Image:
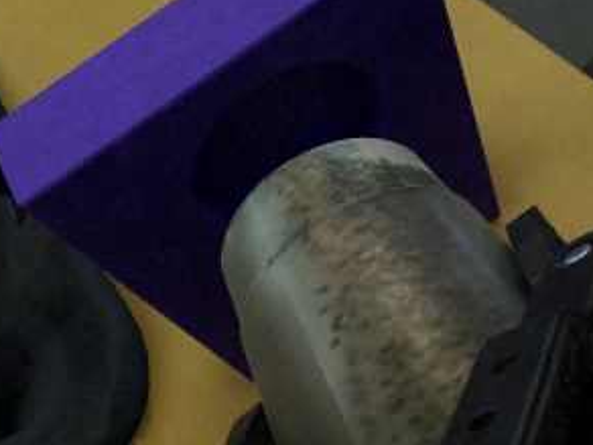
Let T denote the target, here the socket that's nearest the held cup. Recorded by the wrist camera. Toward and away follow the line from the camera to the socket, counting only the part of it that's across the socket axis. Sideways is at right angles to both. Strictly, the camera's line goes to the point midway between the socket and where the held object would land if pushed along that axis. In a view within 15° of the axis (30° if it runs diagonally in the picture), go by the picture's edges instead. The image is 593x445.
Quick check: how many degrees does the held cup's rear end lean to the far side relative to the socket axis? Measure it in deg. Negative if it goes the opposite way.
-4
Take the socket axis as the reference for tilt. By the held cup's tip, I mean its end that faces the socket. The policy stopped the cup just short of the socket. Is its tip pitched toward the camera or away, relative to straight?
Its tip is pitched away from the camera.
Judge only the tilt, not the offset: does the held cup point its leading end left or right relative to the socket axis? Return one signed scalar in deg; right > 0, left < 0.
3
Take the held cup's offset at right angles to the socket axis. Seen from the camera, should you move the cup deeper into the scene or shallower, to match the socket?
Deeper
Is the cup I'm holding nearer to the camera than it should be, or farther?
It's nearer than it should be.
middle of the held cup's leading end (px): (324, 222)
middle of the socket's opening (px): (294, 153)
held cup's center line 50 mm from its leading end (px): (446, 416)
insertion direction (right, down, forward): [-0.49, -0.69, 0.53]
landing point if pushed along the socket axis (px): (273, 150)
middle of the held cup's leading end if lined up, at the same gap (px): (346, 224)
